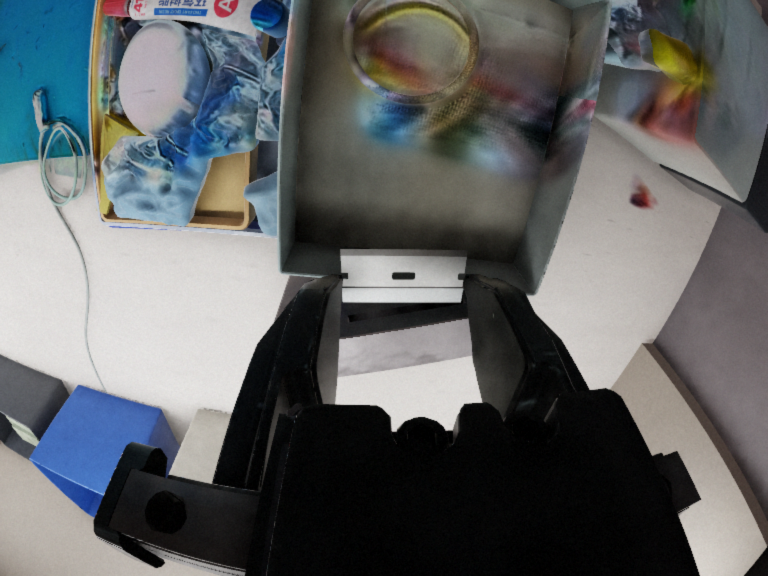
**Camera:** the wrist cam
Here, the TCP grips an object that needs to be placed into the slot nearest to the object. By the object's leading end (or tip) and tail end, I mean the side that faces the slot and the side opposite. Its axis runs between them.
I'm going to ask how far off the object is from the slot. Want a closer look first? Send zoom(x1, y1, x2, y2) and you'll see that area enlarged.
zoom(290, 180, 540, 430)
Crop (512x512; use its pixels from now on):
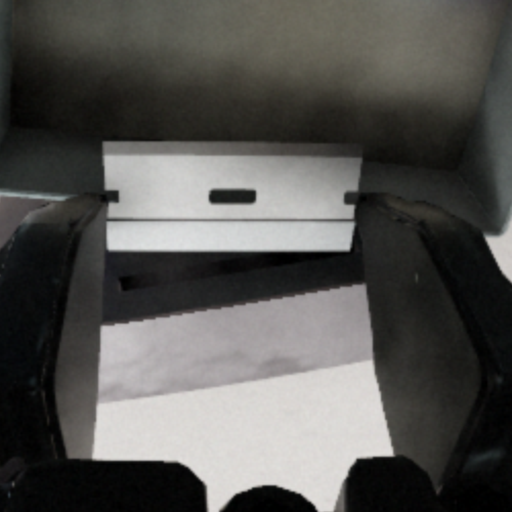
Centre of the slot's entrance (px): [238, 265]
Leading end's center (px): [230, 250]
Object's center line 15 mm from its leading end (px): [233, 168]
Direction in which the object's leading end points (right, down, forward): [-0.01, 0.84, 0.55]
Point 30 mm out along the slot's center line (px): [214, 105]
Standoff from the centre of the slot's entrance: 7.1 mm
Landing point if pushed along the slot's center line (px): [235, 284]
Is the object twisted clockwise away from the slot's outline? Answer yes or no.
Yes
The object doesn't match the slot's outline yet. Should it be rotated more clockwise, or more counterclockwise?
It should be rotated more counterclockwise.
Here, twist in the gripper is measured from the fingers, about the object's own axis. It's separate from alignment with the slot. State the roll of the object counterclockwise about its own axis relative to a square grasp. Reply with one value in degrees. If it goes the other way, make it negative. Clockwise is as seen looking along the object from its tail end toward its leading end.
0
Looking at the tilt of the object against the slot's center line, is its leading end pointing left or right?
Left
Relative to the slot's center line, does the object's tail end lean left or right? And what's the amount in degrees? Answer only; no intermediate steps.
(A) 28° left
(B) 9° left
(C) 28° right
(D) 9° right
D
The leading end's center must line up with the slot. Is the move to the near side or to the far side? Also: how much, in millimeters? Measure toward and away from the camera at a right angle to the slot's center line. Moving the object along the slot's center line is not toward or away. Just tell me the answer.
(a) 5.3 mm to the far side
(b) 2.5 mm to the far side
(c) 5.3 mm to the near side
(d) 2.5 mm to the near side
a
